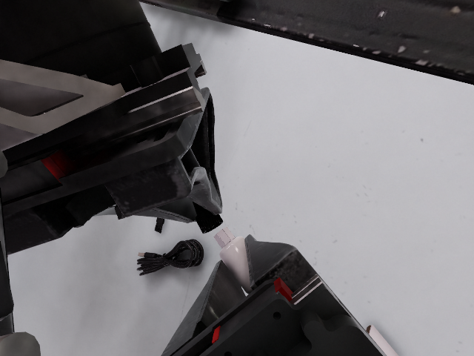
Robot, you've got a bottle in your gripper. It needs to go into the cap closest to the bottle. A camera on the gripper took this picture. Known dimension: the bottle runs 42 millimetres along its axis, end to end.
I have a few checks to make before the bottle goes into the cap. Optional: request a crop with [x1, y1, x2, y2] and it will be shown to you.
[180, 190, 280, 290]
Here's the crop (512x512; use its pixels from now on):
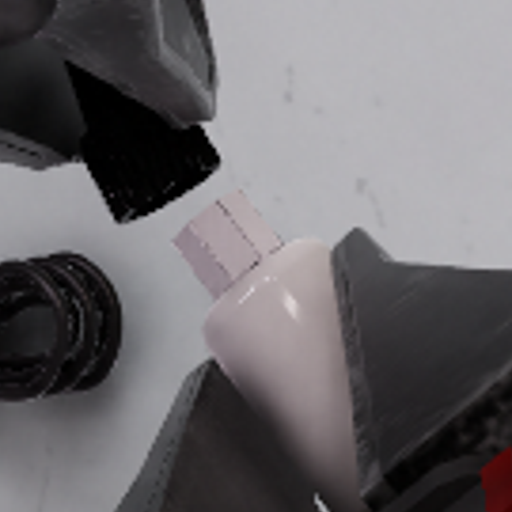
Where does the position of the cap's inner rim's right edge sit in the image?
(215, 168)
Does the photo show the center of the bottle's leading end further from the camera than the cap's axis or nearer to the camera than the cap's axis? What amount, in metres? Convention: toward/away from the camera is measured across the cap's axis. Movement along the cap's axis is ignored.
Hard to tell from this view: somewhere between 0.005 m nearer and 0.012 m further. A closer look or another angle would help.
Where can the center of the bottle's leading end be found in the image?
(207, 217)
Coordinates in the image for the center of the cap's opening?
(171, 194)
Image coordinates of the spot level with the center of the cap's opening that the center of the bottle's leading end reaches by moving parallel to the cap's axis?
(188, 183)
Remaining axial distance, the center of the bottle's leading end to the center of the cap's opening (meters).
0.005 m
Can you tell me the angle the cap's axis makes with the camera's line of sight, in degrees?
83
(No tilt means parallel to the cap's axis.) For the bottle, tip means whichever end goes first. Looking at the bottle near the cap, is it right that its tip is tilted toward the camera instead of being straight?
No
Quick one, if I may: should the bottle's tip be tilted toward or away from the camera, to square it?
Toward
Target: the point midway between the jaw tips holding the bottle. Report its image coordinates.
(355, 377)
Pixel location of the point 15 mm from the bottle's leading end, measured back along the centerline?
(278, 309)
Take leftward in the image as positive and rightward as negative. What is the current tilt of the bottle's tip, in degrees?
8°
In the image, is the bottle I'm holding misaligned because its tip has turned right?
No
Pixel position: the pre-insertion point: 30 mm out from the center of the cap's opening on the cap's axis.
(287, 401)
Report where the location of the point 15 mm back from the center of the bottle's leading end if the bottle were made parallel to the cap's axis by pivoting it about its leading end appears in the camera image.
(265, 319)
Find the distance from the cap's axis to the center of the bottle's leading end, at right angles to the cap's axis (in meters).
0.003
